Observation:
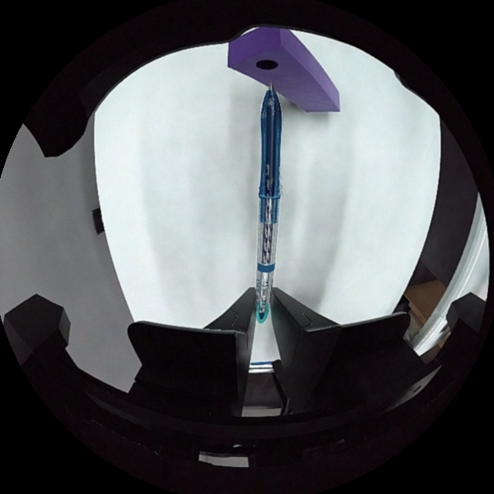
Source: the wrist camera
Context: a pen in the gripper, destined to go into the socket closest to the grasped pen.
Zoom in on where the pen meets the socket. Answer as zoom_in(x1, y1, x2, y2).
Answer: zoom_in(220, 30, 340, 150)
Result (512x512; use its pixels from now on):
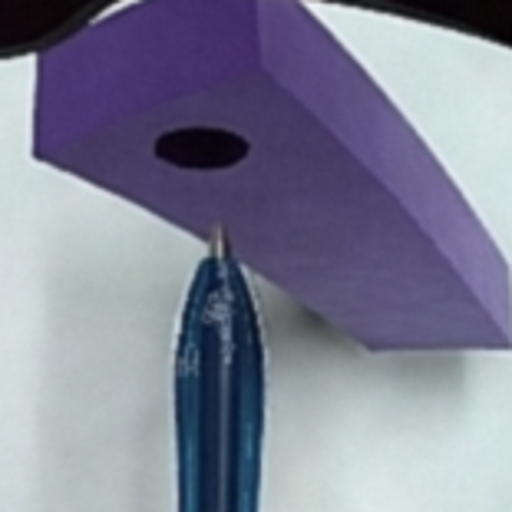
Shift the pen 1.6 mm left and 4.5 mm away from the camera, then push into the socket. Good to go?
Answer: Yes. It's already straight, so go ahead.
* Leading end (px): [218, 220]
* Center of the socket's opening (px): [202, 149]
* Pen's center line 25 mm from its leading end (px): [219, 430]
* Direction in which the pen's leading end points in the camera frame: [0.00, -0.89, -0.45]
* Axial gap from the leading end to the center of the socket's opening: 12.9 mm
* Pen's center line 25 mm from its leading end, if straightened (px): [219, 429]
